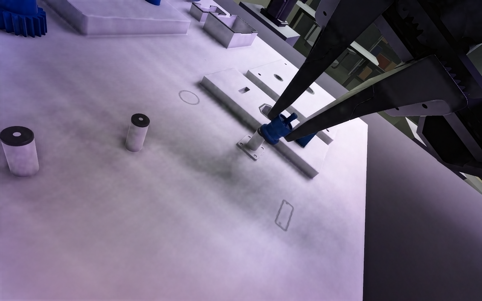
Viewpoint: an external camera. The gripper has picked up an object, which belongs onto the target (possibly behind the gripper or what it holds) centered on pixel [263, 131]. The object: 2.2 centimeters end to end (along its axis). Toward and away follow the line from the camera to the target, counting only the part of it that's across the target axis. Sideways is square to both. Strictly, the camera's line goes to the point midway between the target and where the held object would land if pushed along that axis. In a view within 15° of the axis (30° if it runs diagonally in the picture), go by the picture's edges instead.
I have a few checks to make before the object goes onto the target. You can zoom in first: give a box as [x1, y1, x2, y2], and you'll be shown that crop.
[220, 90, 320, 190]
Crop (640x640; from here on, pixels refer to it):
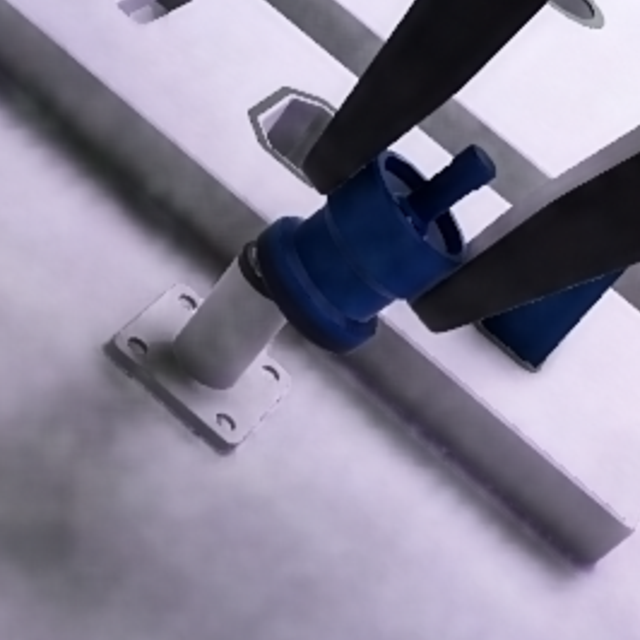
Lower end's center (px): (304, 294)
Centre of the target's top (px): (279, 266)
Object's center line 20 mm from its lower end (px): (469, 171)
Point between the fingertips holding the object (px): (372, 260)
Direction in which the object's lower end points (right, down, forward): [-0.68, 0.52, 0.51]
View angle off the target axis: 59 degrees
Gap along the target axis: 4 mm
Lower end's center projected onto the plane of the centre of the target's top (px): (283, 318)
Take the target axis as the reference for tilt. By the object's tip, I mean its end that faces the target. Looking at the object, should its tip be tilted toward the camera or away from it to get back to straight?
away
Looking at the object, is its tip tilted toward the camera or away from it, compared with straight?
toward
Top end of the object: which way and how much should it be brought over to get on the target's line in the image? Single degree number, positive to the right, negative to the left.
-13°
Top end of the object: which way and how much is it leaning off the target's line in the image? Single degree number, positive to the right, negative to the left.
13°
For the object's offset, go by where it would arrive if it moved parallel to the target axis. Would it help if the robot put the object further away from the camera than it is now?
Yes
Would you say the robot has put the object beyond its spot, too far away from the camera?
No
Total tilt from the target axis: 15 degrees
